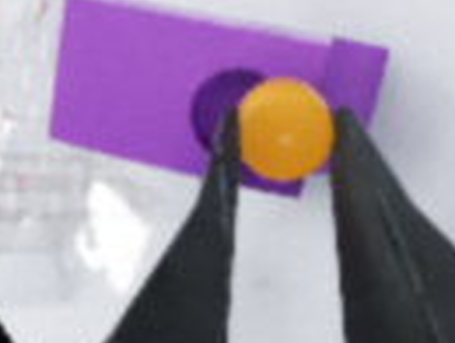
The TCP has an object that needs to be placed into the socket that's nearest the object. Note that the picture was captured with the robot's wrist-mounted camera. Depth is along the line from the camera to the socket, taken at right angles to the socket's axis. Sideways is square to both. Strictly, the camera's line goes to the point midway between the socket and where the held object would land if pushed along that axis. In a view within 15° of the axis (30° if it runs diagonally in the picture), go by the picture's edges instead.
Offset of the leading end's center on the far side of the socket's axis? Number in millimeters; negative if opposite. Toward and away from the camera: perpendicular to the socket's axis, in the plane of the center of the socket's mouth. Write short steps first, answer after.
Leading end at [282, 122], socket at [239, 117]
Gap along the axis ≈ 4.1 mm
Pushed straight in, it lands at [284, 117]
Its miss has a component of 21.1 px closer to the camera
Scale that way ≈ 4.08 px/mm
Offset = 21.1 / 4.08 = 5.2 mm
Answer: -5.2
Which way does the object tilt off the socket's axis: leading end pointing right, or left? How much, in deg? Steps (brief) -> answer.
Leading end at [282, 122]
10 mm back along its center line: [285, 136]
If it were straight, that would be at [278, 133]
The difference has a component of 8.0 px right
At about 4.69 px/mm, that's 8.0 / 4.69 = 1.7 mm
Its tail end leans asin(1.7 / 10) = 10° that way, so its leading end points left
Answer: 10° left
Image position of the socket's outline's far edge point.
[217, 158]
